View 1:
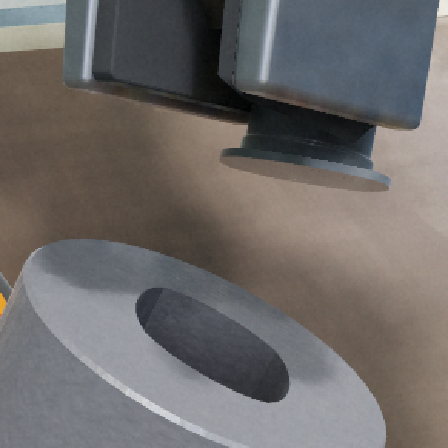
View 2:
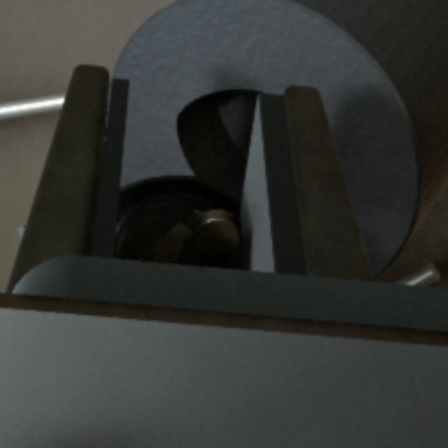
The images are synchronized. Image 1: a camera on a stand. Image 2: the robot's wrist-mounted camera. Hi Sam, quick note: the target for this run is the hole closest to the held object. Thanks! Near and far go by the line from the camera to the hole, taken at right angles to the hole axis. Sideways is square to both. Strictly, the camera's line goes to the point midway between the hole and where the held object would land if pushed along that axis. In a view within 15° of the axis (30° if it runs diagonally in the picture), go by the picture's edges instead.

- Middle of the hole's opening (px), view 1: (213, 342)
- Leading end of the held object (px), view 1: (302, 174)
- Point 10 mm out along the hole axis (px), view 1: (248, 276)
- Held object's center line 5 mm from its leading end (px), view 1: (310, 134)
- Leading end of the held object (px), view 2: (177, 237)
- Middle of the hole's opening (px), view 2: (253, 157)
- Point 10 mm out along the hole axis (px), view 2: (224, 187)
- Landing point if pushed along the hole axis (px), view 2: (254, 159)
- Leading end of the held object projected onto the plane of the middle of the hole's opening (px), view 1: (214, 341)
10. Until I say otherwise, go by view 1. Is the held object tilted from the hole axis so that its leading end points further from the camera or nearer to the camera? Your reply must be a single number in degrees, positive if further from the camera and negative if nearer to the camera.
-18
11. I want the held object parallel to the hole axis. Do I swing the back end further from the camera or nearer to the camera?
Nearer
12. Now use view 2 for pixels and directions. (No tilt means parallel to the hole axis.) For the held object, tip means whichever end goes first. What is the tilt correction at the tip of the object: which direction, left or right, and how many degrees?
Right, 23°
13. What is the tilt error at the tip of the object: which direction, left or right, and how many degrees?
Left, 23°
